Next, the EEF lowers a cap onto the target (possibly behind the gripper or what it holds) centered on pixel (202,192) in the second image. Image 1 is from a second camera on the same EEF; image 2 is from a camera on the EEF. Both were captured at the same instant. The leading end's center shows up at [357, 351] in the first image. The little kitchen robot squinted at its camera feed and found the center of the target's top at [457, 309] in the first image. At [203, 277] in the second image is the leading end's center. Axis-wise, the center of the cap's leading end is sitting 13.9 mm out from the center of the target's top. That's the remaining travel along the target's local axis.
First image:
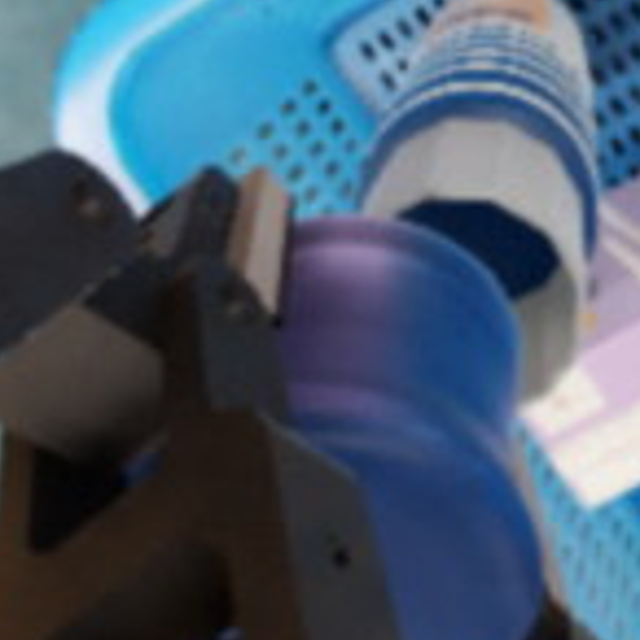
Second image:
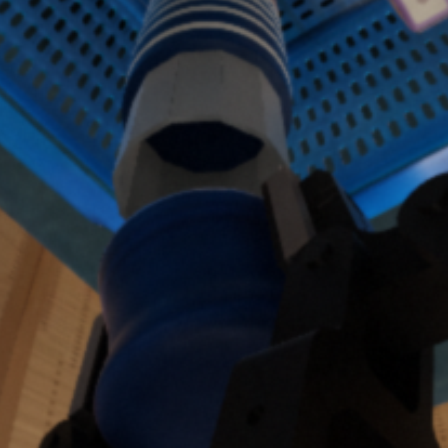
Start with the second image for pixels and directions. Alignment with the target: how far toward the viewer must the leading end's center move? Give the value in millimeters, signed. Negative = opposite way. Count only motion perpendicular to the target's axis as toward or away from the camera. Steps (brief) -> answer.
The second image: leading end at [203, 277], target at [202, 192]
The first image: leading end at [357, 351], target at [457, 309]
Let g be the gap along the axis, d the offset away from the second image's camera, and s the offset to the right in the second image
s ≈ 1.4 mm
In the second image it looks 18.7 mm out along the axis: 0.6 g + 0.8 d - 0.01 s = 18.7
In the first image it looks -12.9 mm across the axis (right is positive): -1.0 d + 0.05 s = -12.9
Solving: g = 13.9 mm, d = 13.0 mm
So: 13.0
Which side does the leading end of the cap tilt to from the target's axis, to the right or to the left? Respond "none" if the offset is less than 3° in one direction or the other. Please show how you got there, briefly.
Leading end at [203, 277]
20 mm back along its center line: [218, 343]
If it were straight, that would be at [201, 348]
The difference has a component of 17.4 px to the right
At about 5.03 px/mm, that's 17.4 / 5.03 = 3.5 mm
Its tail end leans asin(3.5 / 20) = 10° that way, so its leading end points to the left
So: left
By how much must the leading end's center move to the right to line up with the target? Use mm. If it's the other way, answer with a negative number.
-1.4
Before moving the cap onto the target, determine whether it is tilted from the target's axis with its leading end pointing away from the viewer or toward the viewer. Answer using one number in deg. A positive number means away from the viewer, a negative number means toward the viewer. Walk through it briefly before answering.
If it were straight, the cap would be seen about 45° from end-on
It's seen about 41° from end-on
Its tail end leans 45 - 41 = 4° toward the viewer, so its leading end points away from the viewer
So: 4
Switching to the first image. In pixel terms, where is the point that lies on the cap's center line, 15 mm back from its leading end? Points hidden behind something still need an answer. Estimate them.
[343, 432]
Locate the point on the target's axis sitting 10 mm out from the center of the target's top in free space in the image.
[451, 343]
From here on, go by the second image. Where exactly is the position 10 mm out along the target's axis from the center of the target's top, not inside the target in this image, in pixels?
[200, 221]
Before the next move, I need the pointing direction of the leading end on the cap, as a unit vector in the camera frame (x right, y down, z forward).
[-0.17, -0.70, 0.70]
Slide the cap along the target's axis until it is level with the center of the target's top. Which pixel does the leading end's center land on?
[205, 236]
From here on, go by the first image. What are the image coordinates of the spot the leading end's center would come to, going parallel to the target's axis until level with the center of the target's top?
[374, 304]
